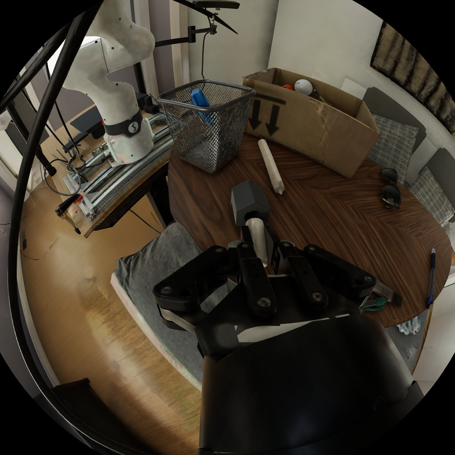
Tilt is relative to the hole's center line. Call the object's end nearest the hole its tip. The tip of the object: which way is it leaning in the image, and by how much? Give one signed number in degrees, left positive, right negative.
-8°

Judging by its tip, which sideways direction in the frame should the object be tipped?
Left

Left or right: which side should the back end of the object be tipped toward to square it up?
Right

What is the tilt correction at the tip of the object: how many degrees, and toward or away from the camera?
10° away from the camera
